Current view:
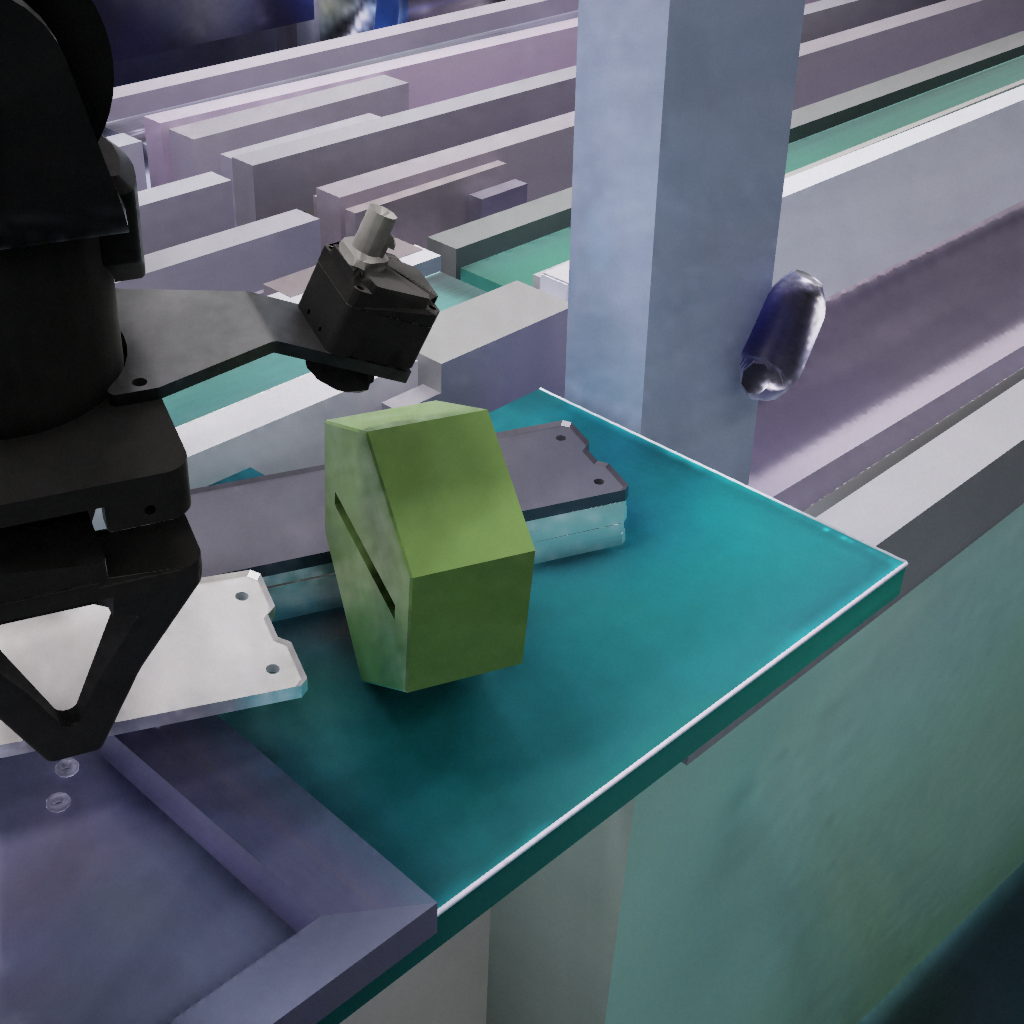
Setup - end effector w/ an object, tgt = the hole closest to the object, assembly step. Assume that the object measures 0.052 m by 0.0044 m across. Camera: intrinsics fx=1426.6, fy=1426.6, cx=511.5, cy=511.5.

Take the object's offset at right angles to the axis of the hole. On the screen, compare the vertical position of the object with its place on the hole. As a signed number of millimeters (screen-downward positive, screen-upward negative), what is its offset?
+16.5 mm

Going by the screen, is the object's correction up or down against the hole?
The correction is up on the screen.

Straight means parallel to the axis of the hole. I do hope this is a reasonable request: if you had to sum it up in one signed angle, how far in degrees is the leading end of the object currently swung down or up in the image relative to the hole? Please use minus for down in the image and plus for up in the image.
-3°

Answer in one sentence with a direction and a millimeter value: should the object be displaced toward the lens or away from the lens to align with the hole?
It should be displaced 17.8 mm toward the lens.

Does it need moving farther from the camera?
No.

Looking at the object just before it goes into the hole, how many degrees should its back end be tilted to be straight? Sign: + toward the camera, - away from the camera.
-3°

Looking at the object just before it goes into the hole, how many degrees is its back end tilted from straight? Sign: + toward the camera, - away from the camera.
+3°
